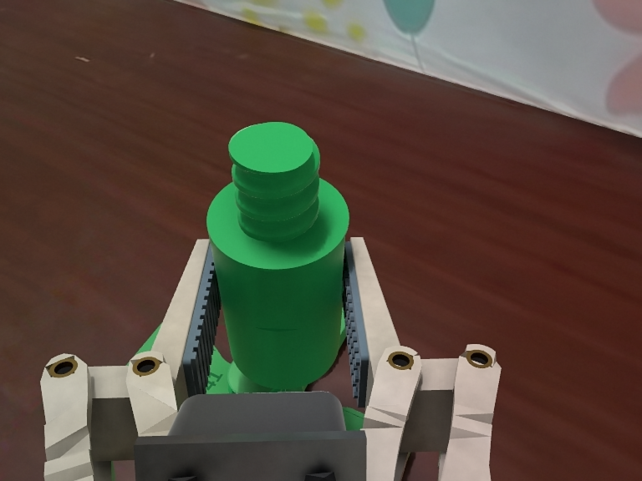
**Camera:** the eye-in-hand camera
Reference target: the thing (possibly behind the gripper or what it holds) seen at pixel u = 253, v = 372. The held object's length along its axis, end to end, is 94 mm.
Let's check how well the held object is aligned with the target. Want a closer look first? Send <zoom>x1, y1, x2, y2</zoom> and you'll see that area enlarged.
<zoom>200, 170, 440, 410</zoom>
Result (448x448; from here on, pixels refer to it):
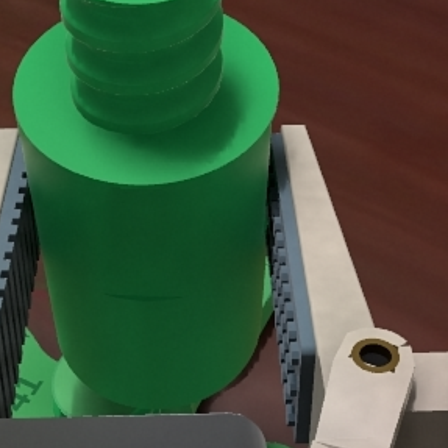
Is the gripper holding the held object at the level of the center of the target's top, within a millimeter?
No
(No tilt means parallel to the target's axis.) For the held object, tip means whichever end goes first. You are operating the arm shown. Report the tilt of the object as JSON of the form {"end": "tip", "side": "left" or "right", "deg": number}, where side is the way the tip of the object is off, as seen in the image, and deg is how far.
{"end": "tip", "side": "left", "deg": 2}
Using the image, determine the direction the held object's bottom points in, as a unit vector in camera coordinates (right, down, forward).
[-0.02, 0.68, 0.73]
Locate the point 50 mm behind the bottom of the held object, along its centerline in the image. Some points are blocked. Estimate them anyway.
(150, 154)
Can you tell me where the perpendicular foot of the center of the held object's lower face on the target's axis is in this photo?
(91, 330)
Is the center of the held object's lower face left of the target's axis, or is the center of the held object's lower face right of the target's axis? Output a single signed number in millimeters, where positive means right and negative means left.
14
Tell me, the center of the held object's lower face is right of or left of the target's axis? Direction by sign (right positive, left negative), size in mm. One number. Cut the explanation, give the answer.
14
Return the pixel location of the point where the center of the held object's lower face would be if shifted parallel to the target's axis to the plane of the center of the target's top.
(164, 364)
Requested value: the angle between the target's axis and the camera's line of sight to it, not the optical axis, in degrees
31°
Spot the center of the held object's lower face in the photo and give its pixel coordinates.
(159, 316)
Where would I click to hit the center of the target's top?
(101, 378)
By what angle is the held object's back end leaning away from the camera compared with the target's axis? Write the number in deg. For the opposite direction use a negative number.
0
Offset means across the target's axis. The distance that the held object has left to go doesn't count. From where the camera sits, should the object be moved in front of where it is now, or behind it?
in front
